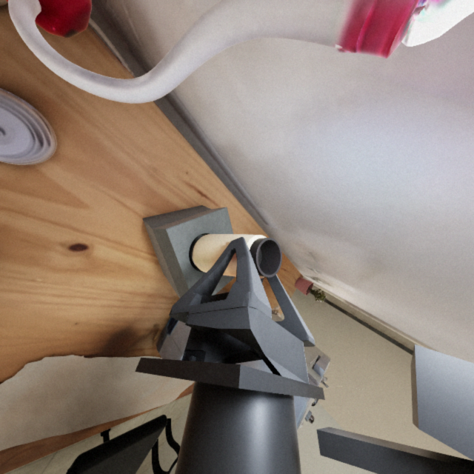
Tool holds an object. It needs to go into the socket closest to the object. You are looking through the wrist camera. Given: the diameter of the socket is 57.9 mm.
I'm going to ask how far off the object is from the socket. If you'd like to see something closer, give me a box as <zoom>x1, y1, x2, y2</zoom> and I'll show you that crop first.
<zoom>160, 180, 330, 350</zoom>
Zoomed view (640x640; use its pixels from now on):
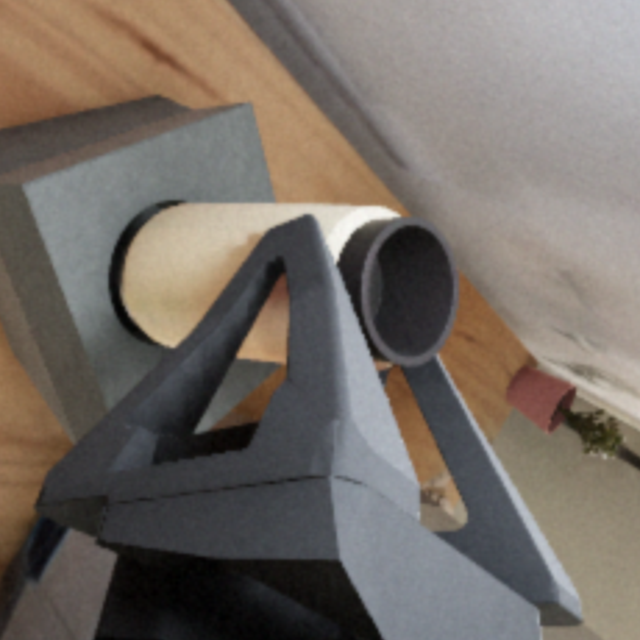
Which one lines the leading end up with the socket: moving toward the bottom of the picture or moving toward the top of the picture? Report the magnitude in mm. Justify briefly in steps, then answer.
Leading end at [183, 275], socket at [173, 272]
Gap along the axis ≈ 8.5 mm
Pushed straight in, it lands at [170, 273]
Its miss has a component of 0.7 px toward the bottom of the picture
Scale that way ≈ 2.53 px/mm
Offset = 0.7 / 2.53 = 0.3 mm
Answer: Up, 0.3 mm
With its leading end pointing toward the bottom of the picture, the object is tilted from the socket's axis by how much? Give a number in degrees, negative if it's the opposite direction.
2
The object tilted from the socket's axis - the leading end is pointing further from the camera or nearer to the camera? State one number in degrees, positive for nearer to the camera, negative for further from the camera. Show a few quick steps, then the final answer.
If it were straight, the object would be seen about 39° from end-on
It's seen about 28° from end-on
Its rear end leans 39 - 28 = 11° nearer to the camera, so its leading end points further from the camera
Answer: -11
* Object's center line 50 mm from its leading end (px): [258, 280]
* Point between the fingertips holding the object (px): [344, 271]
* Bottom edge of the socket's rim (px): [160, 346]
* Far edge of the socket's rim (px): [225, 280]
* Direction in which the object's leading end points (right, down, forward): [-0.62, 0.05, 0.78]
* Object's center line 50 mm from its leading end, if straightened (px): [279, 289]
